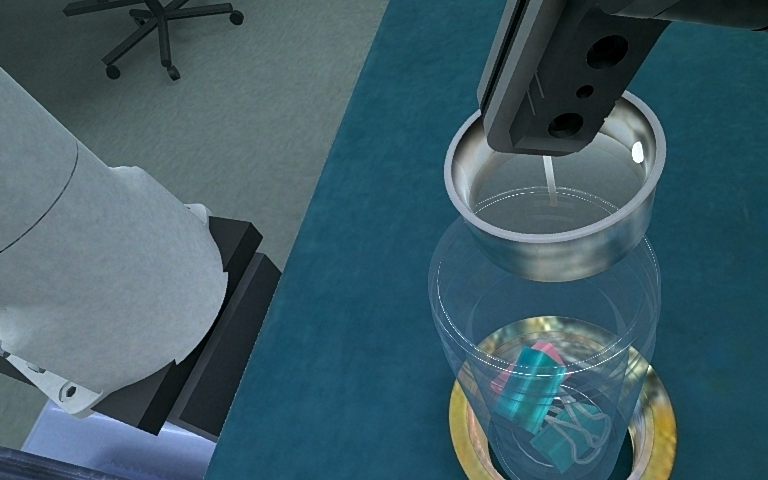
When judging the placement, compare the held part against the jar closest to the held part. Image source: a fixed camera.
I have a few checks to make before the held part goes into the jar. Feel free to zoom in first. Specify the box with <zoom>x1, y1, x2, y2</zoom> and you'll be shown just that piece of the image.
<zoom>318, 20, 768, 470</zoom>
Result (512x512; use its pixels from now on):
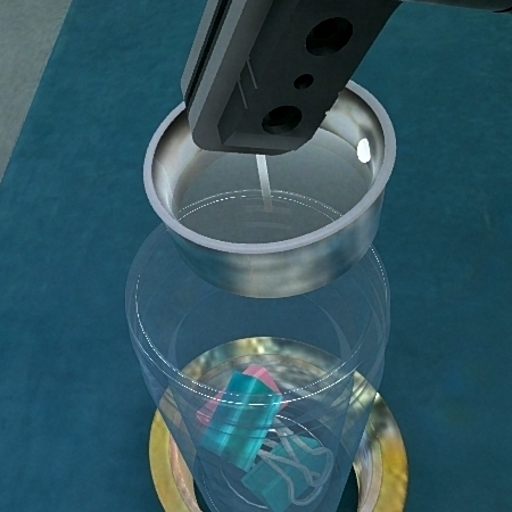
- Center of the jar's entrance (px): [248, 284]
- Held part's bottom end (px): [269, 210]
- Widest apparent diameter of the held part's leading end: 210 px
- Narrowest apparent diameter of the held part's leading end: 161 px
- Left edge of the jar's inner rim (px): [137, 289]
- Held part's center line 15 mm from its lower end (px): [262, 170]
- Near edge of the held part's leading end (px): [276, 298]
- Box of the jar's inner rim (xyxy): [138, 197, 373, 391]
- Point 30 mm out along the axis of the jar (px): [240, 210]
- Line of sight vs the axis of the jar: 30°
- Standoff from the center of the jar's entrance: 10 mm
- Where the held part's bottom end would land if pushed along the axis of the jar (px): [269, 234]
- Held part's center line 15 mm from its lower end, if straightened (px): [267, 169]
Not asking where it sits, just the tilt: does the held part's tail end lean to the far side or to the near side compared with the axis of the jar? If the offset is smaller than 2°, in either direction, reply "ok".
ok
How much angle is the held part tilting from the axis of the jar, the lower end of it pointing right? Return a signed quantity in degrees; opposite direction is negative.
4
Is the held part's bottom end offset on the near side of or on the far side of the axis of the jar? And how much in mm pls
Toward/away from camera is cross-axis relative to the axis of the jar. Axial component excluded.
Far side, 14 mm
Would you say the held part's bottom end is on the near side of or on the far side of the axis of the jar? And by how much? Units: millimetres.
Far side, 14 mm
